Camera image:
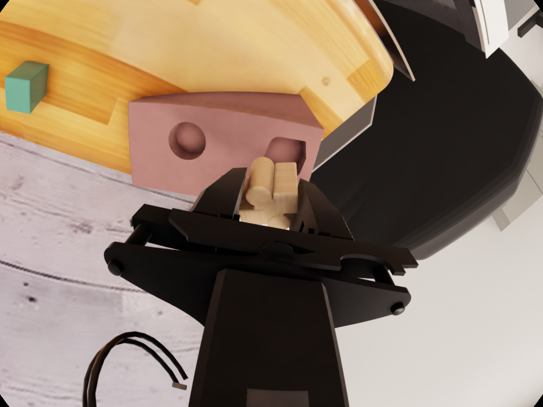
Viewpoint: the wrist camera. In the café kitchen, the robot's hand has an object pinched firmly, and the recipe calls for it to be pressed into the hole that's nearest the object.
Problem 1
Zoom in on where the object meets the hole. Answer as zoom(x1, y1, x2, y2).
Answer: zoom(200, 80, 340, 220)
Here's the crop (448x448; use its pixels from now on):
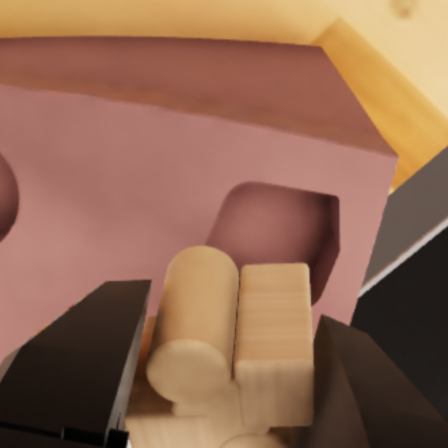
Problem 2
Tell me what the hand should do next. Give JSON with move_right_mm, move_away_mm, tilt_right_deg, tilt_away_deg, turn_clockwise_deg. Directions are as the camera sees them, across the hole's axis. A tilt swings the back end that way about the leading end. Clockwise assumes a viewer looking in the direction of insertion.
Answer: {"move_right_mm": 9.1, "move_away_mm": 0.9, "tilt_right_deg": 4, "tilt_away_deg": -10, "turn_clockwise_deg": 0}
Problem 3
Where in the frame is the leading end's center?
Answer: [228, 313]
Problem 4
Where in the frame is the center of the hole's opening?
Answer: [271, 247]
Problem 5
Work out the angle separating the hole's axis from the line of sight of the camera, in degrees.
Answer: 21.1°
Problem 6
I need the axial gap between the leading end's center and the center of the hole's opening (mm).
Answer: 33.6 mm
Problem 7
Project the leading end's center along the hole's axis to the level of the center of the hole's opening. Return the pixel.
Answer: [229, 245]
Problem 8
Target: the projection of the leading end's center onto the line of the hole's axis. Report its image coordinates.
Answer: [280, 315]
